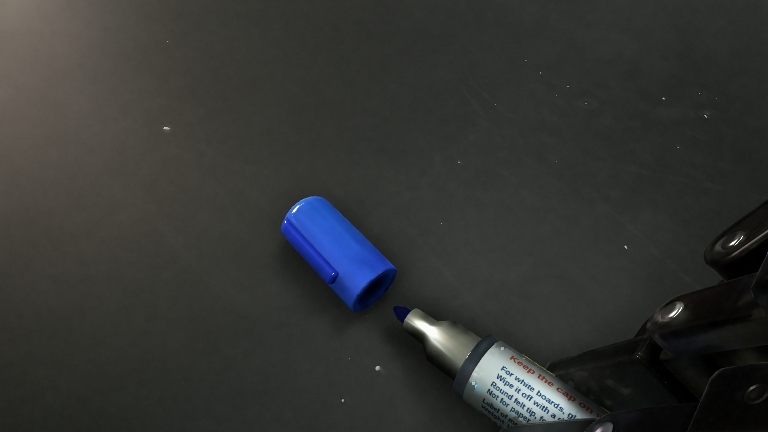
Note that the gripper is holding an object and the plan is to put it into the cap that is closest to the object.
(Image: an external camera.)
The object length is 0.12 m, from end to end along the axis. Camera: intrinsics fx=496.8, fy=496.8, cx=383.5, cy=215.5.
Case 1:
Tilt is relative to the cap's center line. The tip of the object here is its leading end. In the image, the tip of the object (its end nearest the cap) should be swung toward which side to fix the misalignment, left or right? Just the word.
right

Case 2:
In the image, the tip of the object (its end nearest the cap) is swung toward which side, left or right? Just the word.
left

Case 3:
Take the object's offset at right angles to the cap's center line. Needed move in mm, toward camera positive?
2 mm

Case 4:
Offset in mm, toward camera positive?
-2 mm

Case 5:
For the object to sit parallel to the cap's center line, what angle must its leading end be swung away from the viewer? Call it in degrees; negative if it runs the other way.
-9
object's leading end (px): (394, 307)
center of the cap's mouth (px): (375, 290)
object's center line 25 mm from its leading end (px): (465, 357)
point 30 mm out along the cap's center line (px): (450, 367)
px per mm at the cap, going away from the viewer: 1.1
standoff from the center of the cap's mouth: 7 mm
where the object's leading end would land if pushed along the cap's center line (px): (377, 290)
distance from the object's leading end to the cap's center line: 2 mm
